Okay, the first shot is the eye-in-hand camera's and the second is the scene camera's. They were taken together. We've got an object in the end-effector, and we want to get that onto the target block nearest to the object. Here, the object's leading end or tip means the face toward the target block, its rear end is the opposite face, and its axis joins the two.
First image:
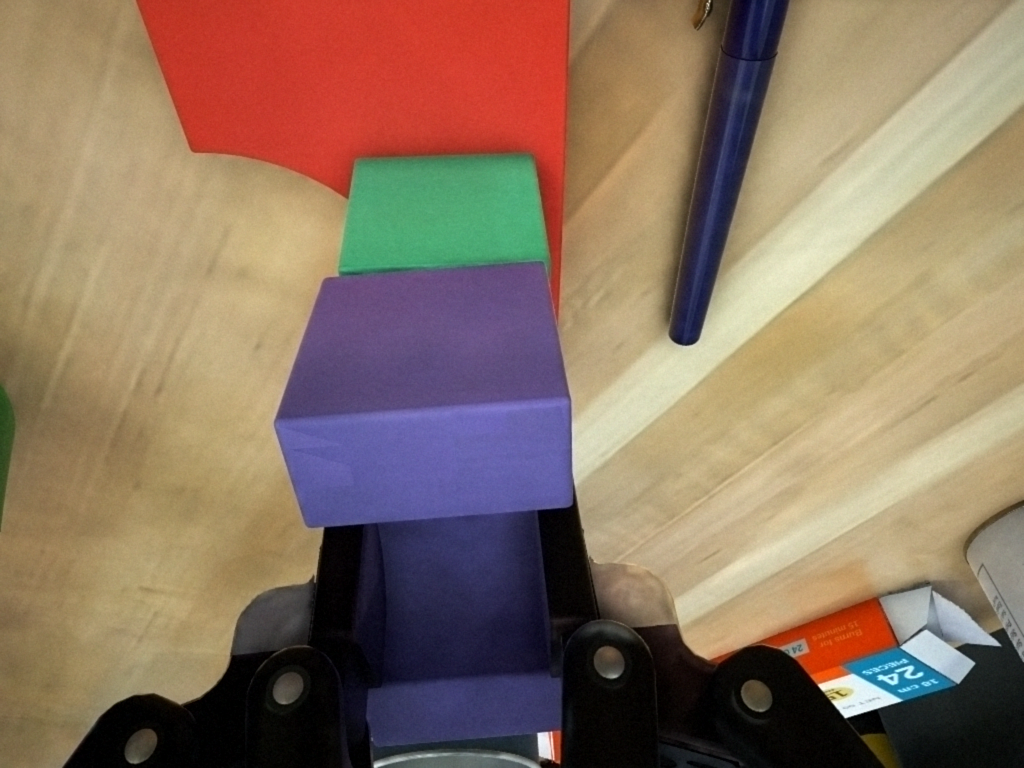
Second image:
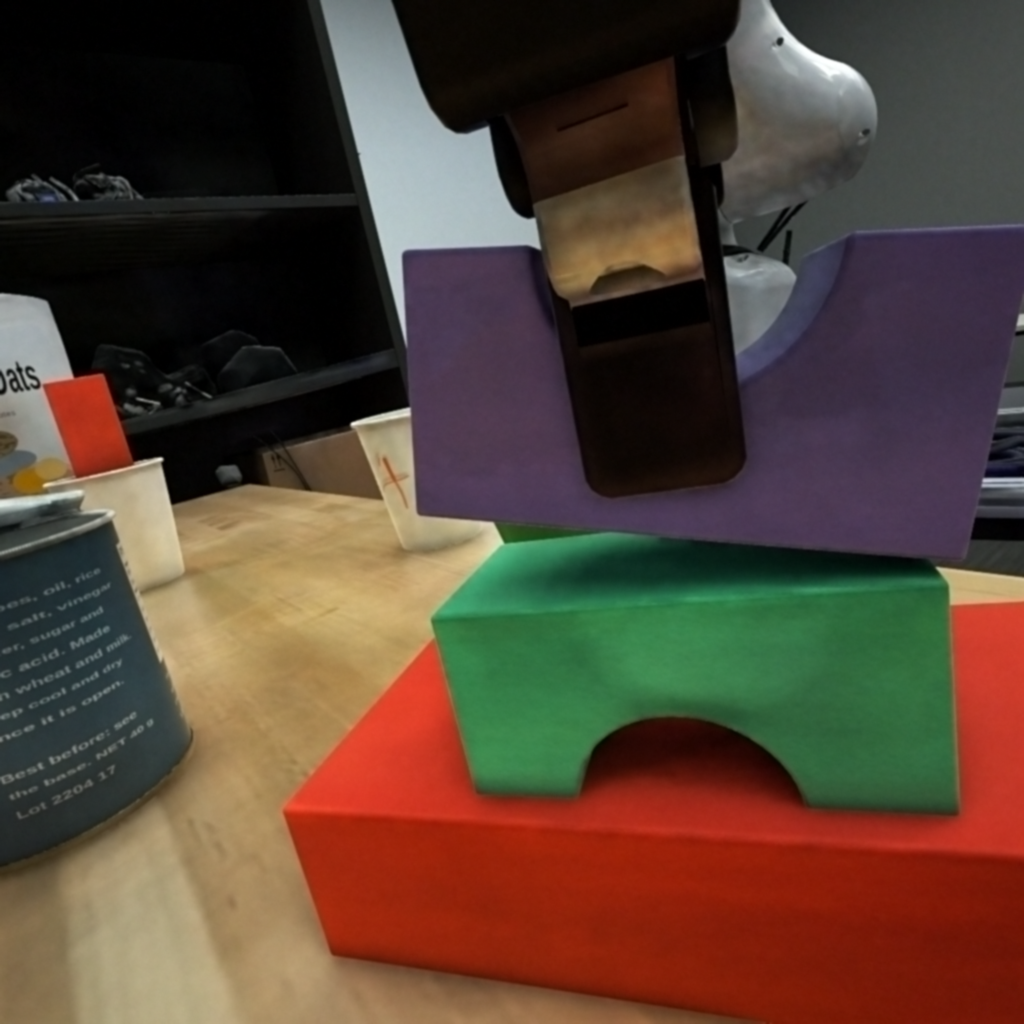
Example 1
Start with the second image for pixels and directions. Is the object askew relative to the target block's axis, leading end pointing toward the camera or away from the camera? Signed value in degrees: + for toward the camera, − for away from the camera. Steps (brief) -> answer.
Leading end at (666,501)
10 mm back along its center line: (670,442)
If it were straight, that would be at (657,443)
The difference has a component of 0.4 px toward the camera
At about 1.05 px/mm, that's 0.4 / 1.05 = 0.4 mm
Its rear end leans asin(0.4 / 10) = 2° that way, so its leading end points away from the camera
Answer: -2
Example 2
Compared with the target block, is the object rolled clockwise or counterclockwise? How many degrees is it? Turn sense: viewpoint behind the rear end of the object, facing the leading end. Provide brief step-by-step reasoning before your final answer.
Across its leading end, its midline runs from (455,486) to (919,518)
Matched to the target block, that would run from (457,485) to (921,520)
So it's rolled about 2° counterclockwise
Answer: 2° counterclockwise
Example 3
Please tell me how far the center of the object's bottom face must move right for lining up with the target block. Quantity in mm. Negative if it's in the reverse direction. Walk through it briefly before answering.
Leading end at (666,501), target block at (664,556)
Gap along the axis ≈ 9.7 mm
Pushed straight on, it lands at (674,554)
Its miss has a component of 9.7 px right
Scale that way ≈ 5.96 px/mm
Offset = 9.7 / 5.96 = 1.6 mm
Answer: -1.6
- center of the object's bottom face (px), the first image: (457,442)
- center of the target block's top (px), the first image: (459,410)
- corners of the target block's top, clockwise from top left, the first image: (333,269), (553,258), (546,507), (393,516)
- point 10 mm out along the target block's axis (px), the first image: (459,448)
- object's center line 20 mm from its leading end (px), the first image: (457,515)
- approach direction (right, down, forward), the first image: [-0.05, -0.73, 0.68]
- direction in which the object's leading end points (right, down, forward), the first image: [-0.06, -0.57, 0.82]
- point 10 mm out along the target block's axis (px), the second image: (656,501)
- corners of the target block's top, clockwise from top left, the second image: (496,541), (884,501), (958,581), (425,615)
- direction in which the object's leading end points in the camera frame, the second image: [0.01, 0.95, 0.31]
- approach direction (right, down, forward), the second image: [0.20, 0.95, 0.23]
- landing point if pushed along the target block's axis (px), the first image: (457,405)
